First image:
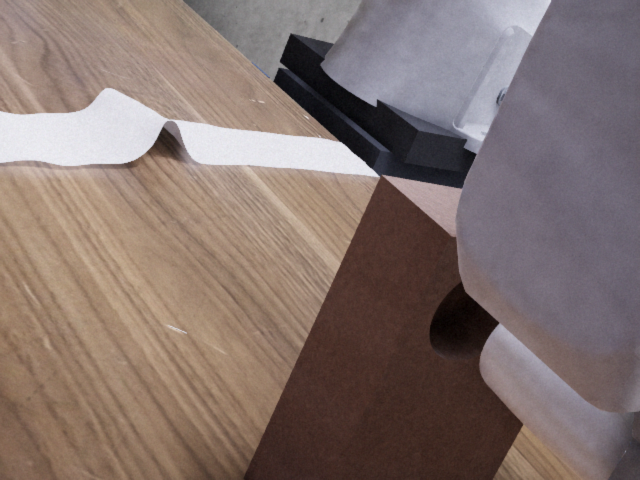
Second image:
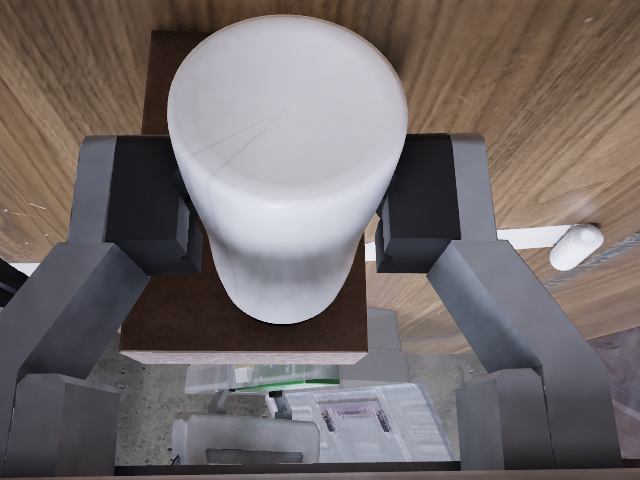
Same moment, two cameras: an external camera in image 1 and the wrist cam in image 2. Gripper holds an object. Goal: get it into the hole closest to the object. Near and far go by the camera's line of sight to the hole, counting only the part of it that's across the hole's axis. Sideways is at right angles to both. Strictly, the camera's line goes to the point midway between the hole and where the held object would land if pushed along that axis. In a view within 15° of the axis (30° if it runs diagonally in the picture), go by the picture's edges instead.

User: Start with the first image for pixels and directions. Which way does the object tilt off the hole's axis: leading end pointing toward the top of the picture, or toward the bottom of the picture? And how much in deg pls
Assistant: 1° up
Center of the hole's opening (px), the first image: (478, 314)
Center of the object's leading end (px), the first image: (526, 342)
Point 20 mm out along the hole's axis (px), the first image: (526, 358)
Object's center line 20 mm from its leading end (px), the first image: (577, 391)
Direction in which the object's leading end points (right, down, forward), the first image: [-0.49, -0.52, 0.70]
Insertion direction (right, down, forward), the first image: [-0.49, -0.51, 0.71]
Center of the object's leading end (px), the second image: (283, 269)
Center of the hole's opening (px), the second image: (282, 274)
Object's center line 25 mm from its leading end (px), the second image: (284, 238)
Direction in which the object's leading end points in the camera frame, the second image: [-0.07, 0.32, 0.95]
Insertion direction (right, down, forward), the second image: [-0.07, 0.31, 0.95]
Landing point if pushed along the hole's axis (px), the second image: (282, 285)
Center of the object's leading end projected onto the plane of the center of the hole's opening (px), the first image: (484, 304)

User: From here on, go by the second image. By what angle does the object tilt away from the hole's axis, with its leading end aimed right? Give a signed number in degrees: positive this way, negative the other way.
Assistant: 0
